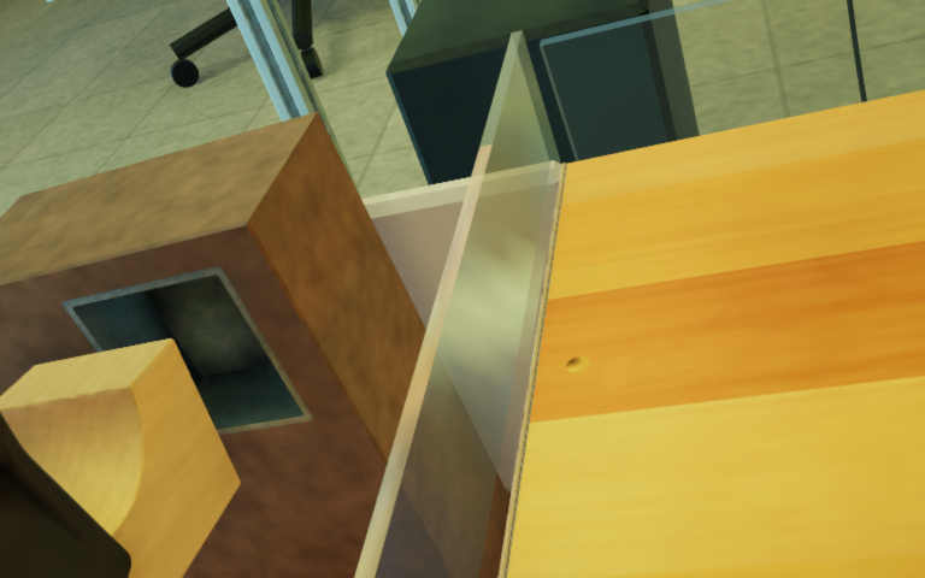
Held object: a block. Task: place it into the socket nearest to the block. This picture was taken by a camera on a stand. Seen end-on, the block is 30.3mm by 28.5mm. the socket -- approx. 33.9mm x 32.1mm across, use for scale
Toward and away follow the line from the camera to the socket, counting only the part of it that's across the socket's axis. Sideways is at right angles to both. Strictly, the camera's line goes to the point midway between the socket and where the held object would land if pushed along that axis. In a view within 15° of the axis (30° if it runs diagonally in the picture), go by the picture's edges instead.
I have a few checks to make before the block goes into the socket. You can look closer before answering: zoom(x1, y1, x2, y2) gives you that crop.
zoom(0, 150, 420, 570)
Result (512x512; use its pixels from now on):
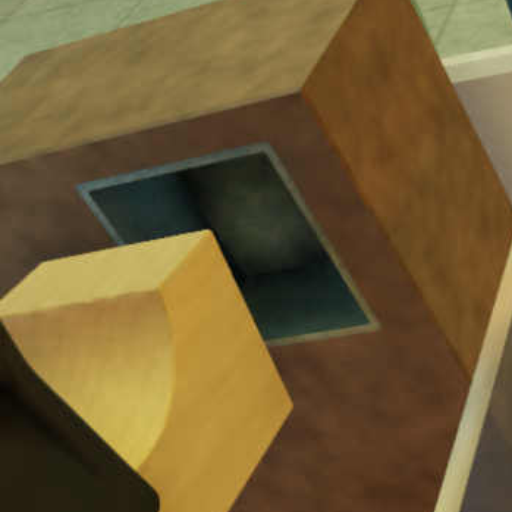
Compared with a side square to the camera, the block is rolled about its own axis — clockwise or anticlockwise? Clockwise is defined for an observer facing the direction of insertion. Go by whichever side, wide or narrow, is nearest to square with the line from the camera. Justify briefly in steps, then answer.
Across its leading end, its midline runs from (124, 244) to (212, 418)
Square to the camera, that would run from (83, 268) to (253, 398)
So it's rolled about 33° clockwise
Answer: Clockwise
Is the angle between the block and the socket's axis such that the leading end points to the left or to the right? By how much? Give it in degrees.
6° right
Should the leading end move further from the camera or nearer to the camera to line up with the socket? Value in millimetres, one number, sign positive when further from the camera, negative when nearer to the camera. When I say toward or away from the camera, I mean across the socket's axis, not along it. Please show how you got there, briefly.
Leading end at (169, 334), socket at (231, 258)
Gap along the axis ≈ 14.6 mm
Pushed straight in, it lands at (211, 266)
Its miss has a component of 16.6 px further from the camera
Scale that way ≈ 4.37 px/mm
Offset = 16.6 / 4.37 = 3.8 mm
Answer: -3.8
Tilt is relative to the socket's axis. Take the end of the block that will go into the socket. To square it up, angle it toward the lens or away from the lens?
Toward the lens
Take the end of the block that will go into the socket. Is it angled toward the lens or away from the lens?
Away from the lens
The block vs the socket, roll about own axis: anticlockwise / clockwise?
Clockwise
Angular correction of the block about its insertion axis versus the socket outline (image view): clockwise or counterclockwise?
counterclockwise
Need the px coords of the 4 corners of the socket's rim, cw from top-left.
(86, 191), (264, 151), (371, 323), (202, 350)
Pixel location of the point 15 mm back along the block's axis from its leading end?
(116, 397)
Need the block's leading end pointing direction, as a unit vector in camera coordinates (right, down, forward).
[0.19, -0.45, 0.88]
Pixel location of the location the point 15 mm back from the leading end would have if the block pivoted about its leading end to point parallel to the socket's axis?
(121, 413)
